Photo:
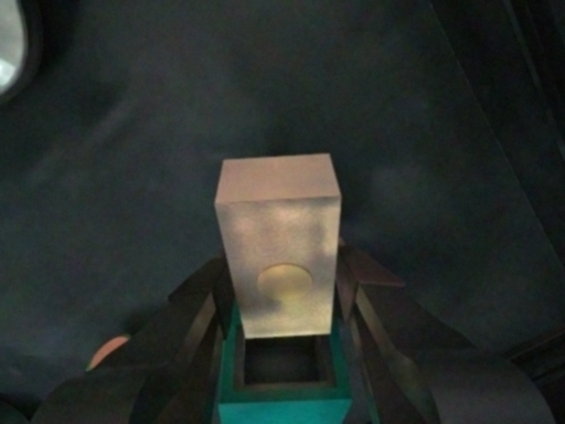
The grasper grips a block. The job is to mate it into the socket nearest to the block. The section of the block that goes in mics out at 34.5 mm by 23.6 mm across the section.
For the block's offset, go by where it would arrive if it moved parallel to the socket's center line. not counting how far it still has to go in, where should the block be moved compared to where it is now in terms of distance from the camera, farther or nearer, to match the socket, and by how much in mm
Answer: nearer, 10 mm

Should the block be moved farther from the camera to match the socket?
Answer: No

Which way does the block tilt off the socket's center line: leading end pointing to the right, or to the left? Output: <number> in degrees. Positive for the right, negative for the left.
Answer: 6

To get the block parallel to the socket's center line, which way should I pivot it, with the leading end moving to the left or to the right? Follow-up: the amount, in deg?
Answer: 6° left

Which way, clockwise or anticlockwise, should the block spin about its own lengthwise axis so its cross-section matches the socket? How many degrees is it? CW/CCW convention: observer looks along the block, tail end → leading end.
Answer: 1° anticlockwise

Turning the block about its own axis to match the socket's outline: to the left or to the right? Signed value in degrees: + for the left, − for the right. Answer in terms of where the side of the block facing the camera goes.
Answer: -1

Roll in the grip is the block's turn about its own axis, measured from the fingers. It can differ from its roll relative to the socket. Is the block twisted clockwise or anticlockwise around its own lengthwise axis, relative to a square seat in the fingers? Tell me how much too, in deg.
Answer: 0°
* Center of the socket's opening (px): (283, 353)
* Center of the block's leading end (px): (286, 311)
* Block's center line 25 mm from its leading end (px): (284, 273)
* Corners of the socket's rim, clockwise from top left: (244, 329), (319, 327), (327, 381), (242, 384)
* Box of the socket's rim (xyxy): [242, 327, 327, 384]
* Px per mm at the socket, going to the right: 2.3
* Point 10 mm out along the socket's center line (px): (284, 342)
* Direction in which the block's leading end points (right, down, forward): [0.05, 0.77, 0.64]
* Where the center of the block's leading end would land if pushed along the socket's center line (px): (284, 332)
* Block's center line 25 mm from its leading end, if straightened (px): (291, 274)
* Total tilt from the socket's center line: 6°
